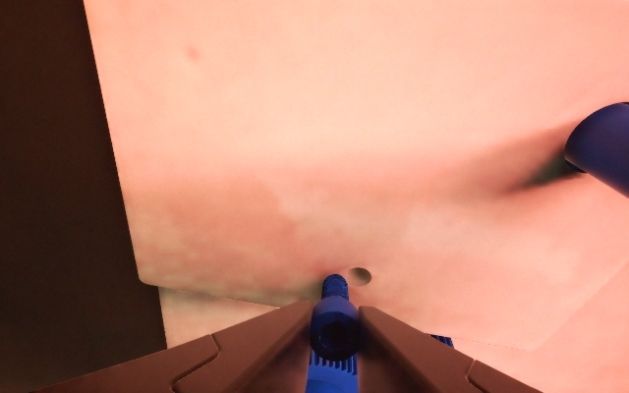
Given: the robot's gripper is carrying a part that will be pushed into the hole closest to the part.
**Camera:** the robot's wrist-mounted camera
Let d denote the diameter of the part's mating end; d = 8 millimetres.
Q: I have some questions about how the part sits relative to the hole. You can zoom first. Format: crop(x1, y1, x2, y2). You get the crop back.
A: crop(250, 203, 440, 393)
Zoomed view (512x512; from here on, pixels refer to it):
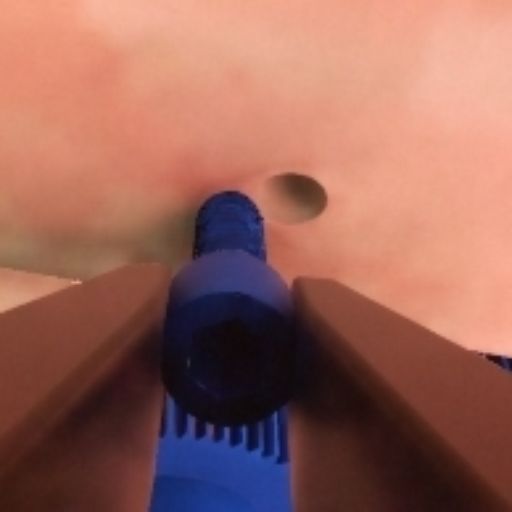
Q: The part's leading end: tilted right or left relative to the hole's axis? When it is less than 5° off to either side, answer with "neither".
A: neither
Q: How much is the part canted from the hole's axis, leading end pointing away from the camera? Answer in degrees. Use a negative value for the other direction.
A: 25
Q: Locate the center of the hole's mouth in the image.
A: x=289, y=200
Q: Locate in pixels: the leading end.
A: x=229, y=223
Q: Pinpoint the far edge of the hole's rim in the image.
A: x=289, y=226
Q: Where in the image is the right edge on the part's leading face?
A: x=263, y=222
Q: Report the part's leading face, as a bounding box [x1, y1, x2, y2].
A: [196, 190, 263, 255]
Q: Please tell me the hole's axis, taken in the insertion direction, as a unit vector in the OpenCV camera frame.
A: [0.07, -0.52, 0.85]
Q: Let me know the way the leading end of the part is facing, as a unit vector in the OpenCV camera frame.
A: [0.07, -0.12, 0.99]
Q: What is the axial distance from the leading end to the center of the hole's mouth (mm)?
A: 3.6 mm
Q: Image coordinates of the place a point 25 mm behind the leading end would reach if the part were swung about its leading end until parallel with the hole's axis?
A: x=227, y=433
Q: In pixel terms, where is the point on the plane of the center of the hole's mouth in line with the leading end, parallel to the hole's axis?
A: x=229, y=200
